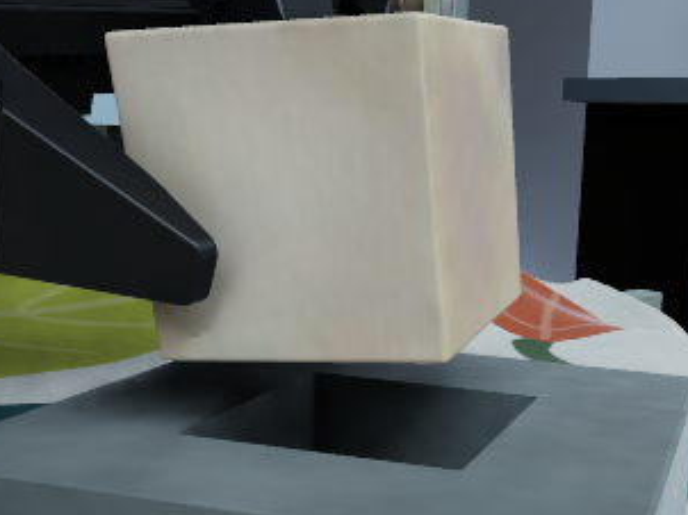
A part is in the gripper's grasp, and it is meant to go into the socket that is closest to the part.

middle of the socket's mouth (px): (375, 413)
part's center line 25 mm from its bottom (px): (343, 186)
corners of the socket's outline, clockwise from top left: (177, 434), (310, 371), (537, 396), (465, 471)
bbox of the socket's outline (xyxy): [177, 371, 537, 471]
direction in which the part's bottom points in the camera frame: [0.05, 0.95, 0.32]
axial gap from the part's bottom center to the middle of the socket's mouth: 17 mm
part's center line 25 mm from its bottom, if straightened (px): (359, 186)
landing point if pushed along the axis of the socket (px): (358, 414)
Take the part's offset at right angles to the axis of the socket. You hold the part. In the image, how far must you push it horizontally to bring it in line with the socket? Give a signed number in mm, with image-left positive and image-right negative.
-3 mm
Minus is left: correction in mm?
3 mm
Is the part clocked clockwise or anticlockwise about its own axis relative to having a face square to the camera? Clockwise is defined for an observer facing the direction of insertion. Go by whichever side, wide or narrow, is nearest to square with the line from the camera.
clockwise
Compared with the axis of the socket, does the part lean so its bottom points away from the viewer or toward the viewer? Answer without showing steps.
away
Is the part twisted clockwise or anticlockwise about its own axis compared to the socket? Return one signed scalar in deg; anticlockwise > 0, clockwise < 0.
2
